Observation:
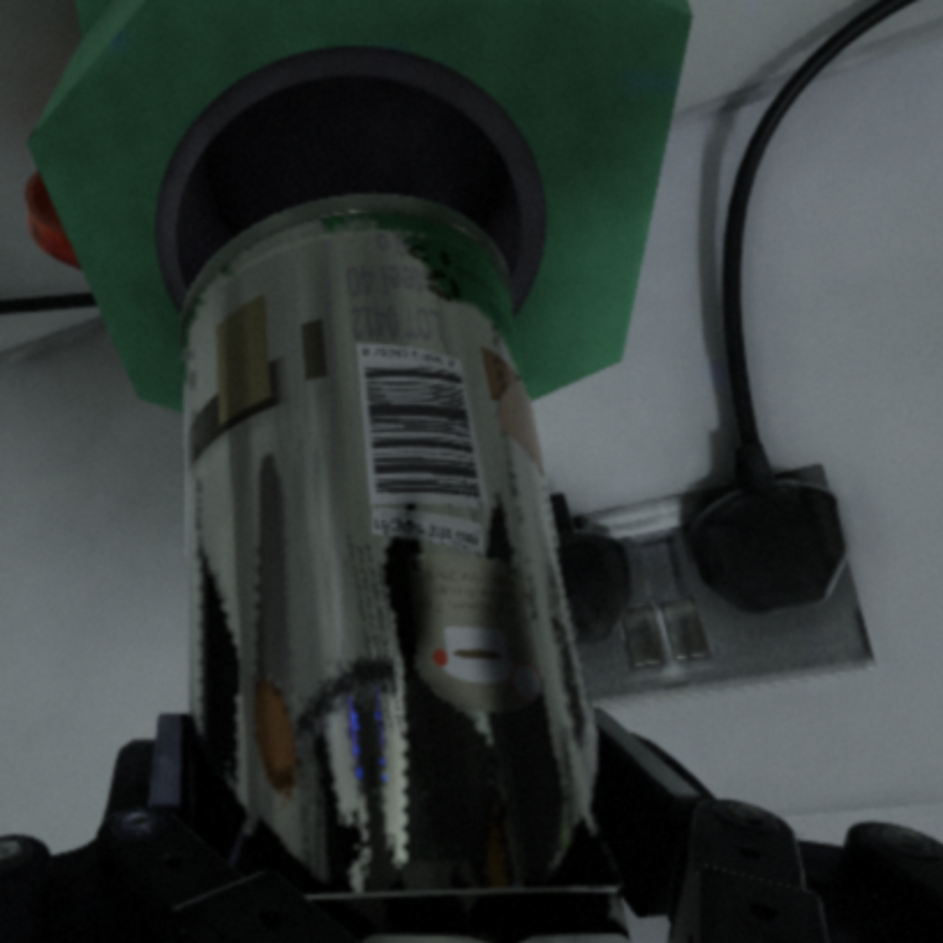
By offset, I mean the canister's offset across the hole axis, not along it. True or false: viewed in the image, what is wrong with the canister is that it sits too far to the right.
True

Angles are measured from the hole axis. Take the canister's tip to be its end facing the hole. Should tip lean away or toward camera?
away

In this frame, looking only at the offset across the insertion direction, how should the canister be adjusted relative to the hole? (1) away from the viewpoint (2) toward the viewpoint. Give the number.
2

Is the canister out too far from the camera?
Yes

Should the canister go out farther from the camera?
No

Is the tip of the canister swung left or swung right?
It's swung left.
